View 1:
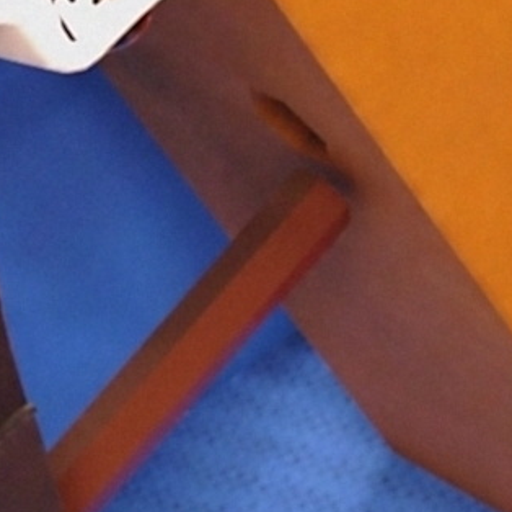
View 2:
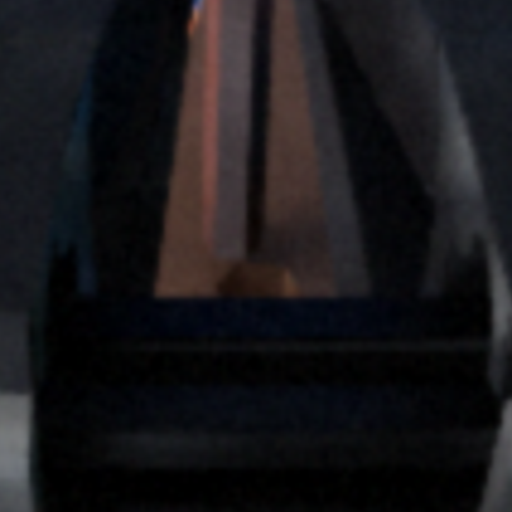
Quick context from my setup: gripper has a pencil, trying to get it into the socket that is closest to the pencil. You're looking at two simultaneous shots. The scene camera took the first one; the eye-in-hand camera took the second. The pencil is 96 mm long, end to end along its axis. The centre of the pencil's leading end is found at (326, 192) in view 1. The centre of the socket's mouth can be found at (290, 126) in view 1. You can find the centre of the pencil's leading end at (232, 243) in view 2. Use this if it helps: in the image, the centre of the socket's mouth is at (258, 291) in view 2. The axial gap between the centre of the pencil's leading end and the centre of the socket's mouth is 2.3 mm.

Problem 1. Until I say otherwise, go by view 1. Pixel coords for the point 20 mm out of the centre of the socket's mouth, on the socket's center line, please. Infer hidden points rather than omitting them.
(147, 291)
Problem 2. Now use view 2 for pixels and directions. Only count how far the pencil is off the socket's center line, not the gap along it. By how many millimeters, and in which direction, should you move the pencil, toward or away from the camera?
5.3 mm toward the camera
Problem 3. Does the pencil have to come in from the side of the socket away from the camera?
Yes
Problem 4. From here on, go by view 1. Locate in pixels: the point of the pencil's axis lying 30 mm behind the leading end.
(109, 438)
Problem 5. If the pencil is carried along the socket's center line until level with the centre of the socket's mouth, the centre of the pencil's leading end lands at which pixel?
(342, 173)
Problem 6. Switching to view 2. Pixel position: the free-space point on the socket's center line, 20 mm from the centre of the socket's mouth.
(267, 153)
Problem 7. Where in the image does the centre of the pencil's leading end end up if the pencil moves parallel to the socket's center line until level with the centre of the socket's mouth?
(231, 258)
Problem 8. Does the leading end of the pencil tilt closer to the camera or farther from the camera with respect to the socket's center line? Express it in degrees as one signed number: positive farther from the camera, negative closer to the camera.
1
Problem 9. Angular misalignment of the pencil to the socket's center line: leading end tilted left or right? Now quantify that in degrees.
Right, 1°
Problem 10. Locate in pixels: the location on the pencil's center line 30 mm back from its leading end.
(240, 29)
